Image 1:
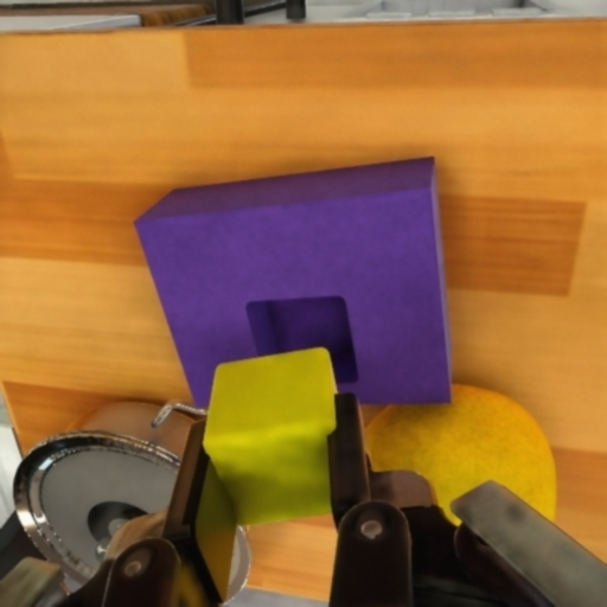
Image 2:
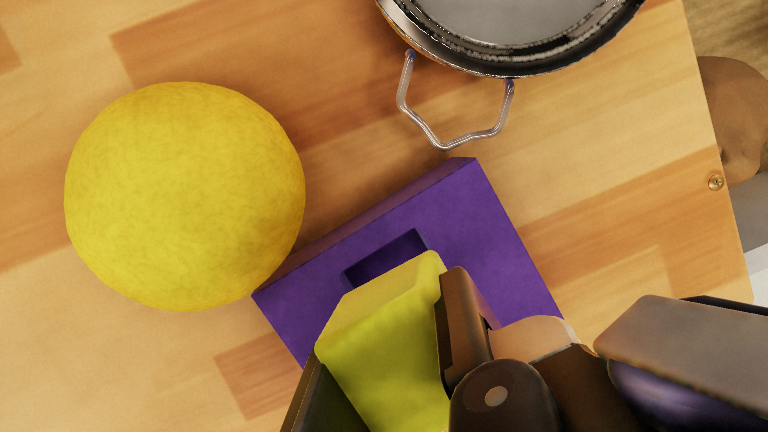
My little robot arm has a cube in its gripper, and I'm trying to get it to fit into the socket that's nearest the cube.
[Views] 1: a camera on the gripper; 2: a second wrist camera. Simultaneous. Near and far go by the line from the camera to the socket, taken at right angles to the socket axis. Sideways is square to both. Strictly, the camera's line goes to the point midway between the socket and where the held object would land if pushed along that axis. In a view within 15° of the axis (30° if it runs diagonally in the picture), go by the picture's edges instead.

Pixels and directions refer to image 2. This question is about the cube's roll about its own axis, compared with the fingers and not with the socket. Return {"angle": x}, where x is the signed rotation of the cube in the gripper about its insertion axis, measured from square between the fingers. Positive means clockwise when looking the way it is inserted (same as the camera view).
{"angle": 2}

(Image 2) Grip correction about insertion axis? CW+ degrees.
-2°

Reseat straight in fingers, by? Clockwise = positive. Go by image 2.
-2°

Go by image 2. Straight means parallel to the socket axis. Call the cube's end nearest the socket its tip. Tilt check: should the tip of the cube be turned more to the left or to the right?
left
